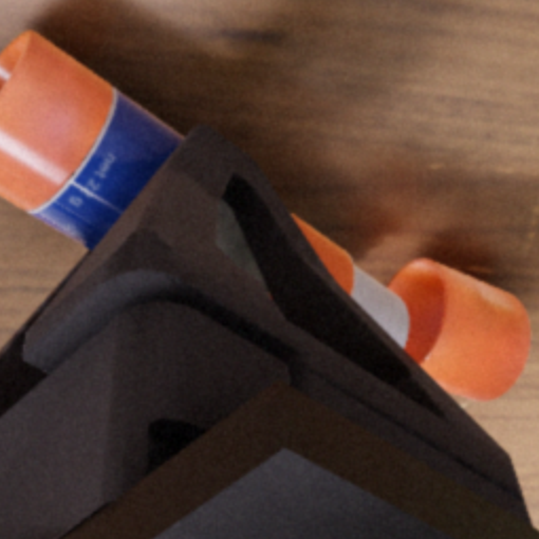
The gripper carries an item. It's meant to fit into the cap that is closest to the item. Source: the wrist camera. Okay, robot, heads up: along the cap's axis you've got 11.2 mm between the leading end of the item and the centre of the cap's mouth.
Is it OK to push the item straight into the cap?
Not yet. Tilt the item's tail end 11° toward the bottom of the picture and 6° away from the viewer, pivoting on its leading end. Shift the item 8.6 mm toward the top of the picture and 4.7 mm away from the viewer. Then push it straight in.

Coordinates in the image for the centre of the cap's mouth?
(408, 315)

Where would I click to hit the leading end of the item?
(366, 342)

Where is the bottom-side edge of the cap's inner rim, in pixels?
(390, 369)

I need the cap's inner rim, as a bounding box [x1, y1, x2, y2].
[374, 262, 444, 371]

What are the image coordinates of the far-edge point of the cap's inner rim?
(379, 306)

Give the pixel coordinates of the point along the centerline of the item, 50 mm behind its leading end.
(190, 227)

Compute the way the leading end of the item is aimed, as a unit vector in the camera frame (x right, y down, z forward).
[0.72, 0.54, 0.42]

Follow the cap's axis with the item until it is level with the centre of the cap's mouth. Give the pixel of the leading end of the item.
(407, 356)

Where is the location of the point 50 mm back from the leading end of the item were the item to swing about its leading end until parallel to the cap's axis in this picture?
(158, 270)
